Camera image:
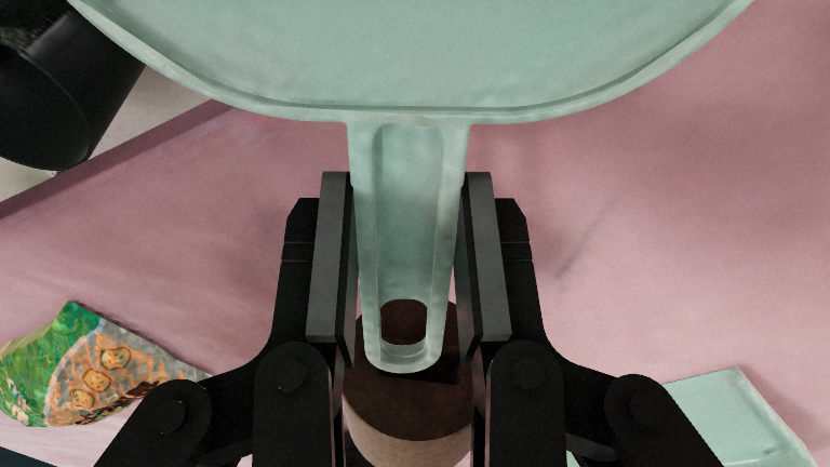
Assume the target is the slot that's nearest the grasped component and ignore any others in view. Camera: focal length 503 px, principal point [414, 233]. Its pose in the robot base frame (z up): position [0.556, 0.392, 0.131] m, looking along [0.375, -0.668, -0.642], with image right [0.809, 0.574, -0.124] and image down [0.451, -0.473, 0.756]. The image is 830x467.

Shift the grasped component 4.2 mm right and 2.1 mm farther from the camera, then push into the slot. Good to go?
No. Tilt the grasped component's back end 11 degrees closer to the camera, pivoting on its leading end. Roll it 8 degrees clockwise, as seen from its back end. Then make that move, and guide it straight in.
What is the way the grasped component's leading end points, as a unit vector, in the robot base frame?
[0.56, -0.81, 0.18]
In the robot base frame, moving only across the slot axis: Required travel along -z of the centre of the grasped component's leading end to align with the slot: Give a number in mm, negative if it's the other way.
2.5
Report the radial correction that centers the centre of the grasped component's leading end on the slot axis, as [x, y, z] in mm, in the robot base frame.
[3.4, 2.2, -2.5]
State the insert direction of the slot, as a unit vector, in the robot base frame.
[0.56, -0.83, 0.00]
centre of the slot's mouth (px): [417, 360]
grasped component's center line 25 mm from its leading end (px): [404, 305]
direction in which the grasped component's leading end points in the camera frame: [-0.03, 0.77, 0.63]
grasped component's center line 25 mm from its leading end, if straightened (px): [403, 319]
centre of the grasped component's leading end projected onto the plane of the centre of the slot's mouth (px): [402, 366]
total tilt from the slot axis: 11 degrees
